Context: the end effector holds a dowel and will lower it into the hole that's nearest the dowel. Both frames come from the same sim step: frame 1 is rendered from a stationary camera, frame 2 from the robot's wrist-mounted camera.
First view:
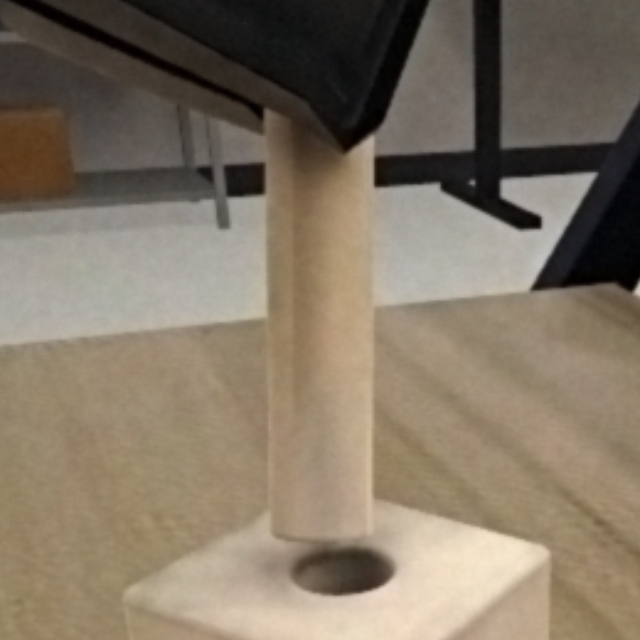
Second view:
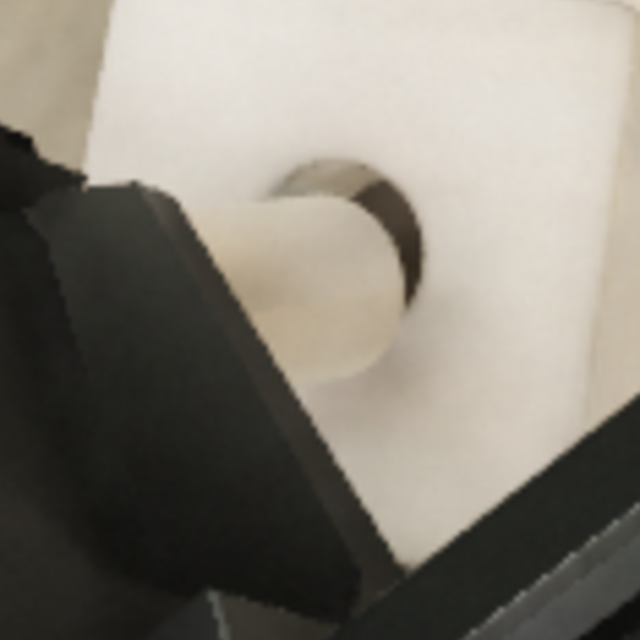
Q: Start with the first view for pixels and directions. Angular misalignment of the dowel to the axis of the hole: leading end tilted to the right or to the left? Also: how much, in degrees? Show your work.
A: Leading end at (321, 536)
30 mm back along its center line: (319, 196)
If it were straight, that would be at (293, 199)
The difference has a component of 26.6 px to the right
At about 12.13 px/mm, that's 26.6 / 12.13 = 2.2 mm
Its tail end leans asin(2.2 / 30) = 4° that way, so its leading end points to the left
Answer: 4° left
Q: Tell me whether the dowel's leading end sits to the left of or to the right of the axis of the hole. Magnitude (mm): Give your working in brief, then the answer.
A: Leading end at (321, 536), hole at (343, 568)
Gap along the axis ≈ 3.2 mm
Pushed straight in, it lands at (323, 567)
Its miss has a component of 19.2 px to the left
Scale that way ≈ 10.78 px/mm
Offset = 19.2 / 10.78 = 1.8 mm
Answer: 1.8 mm left
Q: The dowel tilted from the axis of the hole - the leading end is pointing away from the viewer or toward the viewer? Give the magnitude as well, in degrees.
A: 18° toward
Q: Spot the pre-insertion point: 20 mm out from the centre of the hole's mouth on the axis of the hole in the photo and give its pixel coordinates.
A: (328, 361)
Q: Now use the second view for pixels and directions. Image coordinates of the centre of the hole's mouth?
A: (335, 251)
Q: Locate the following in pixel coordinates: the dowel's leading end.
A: (330, 285)
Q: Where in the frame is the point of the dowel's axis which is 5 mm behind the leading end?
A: (280, 293)
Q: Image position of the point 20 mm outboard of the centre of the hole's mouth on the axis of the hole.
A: (239, 242)
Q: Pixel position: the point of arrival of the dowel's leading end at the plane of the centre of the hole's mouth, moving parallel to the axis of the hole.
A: (344, 286)
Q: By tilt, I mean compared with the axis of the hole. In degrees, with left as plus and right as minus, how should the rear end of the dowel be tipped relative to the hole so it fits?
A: -17°
